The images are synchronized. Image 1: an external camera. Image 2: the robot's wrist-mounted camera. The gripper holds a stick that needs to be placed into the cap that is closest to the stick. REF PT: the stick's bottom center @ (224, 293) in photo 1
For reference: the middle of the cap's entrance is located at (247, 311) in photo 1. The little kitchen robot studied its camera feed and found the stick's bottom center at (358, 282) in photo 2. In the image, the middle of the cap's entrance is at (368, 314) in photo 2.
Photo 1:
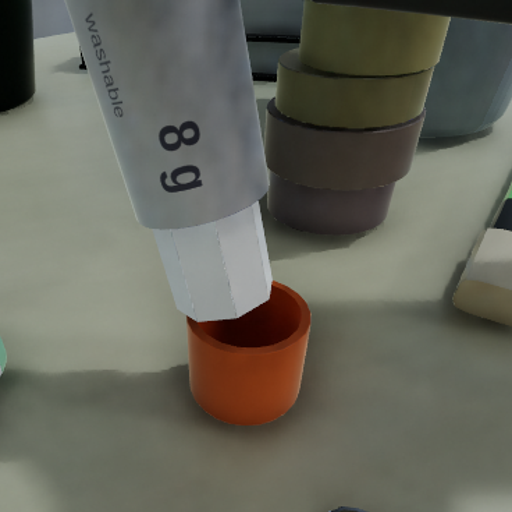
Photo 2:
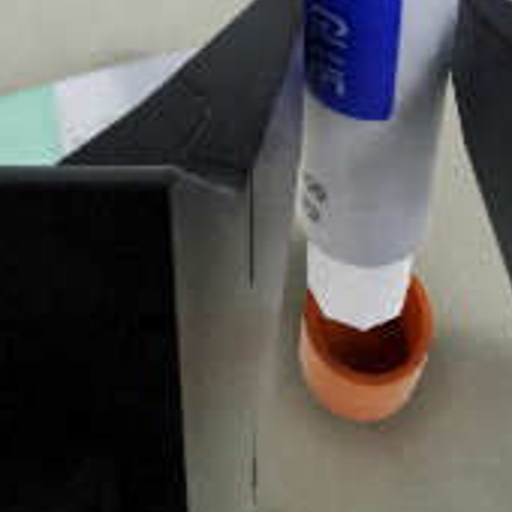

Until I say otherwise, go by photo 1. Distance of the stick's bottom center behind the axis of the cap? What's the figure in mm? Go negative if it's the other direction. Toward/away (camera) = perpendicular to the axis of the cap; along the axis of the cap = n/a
0
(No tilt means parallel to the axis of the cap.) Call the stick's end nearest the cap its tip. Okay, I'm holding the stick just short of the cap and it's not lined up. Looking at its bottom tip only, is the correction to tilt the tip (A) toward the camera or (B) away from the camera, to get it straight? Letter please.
B
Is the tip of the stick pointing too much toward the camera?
Yes
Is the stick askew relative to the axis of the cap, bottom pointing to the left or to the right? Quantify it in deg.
right, 13.0°
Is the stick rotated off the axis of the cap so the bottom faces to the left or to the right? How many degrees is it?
right, 13.0°
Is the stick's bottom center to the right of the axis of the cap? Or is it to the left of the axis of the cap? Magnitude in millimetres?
left, 4 mm
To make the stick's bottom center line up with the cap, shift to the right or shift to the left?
right
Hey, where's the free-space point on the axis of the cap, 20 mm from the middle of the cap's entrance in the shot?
(254, 204)
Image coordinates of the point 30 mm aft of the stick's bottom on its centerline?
(178, 106)
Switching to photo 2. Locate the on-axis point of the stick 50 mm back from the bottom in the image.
(376, 38)
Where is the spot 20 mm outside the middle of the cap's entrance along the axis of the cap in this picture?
(380, 260)
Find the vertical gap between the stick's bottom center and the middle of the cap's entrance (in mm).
3 mm
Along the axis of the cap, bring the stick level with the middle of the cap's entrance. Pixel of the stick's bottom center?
(356, 290)
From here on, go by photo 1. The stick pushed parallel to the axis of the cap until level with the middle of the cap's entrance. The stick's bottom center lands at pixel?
(224, 309)
